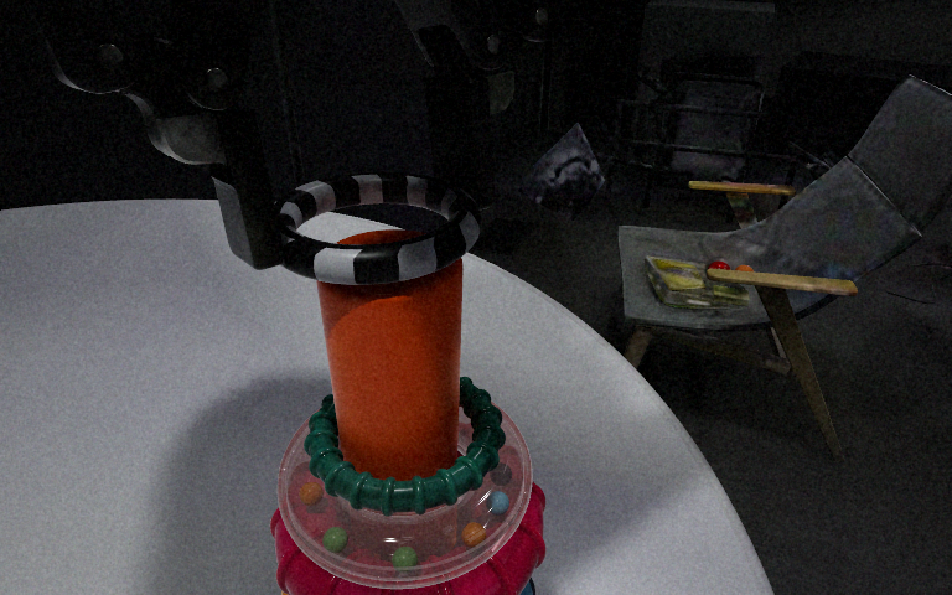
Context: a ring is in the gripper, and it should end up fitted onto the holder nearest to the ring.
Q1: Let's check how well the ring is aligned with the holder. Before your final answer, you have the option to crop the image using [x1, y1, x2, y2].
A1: [270, 110, 550, 390]
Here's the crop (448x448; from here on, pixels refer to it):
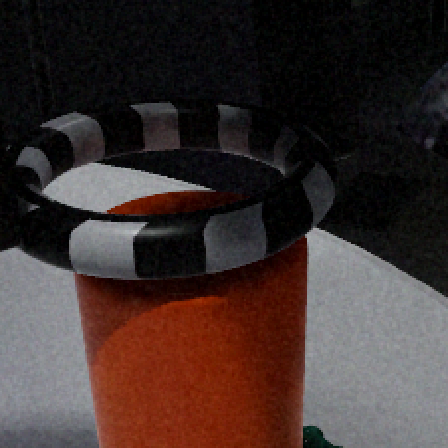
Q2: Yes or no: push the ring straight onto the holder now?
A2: No. Move the ring 4 mm right and 8 mm closer to the camera. Then guide it straight on.
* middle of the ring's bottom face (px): [165, 204]
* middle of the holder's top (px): [190, 232]
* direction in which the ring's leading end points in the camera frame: [-0.01, 0.86, 0.52]
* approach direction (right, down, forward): [-0.02, 0.86, 0.51]
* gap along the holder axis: 2 mm
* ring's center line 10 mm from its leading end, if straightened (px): [161, 152]
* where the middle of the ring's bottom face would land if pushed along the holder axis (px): [165, 212]
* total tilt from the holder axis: 0°
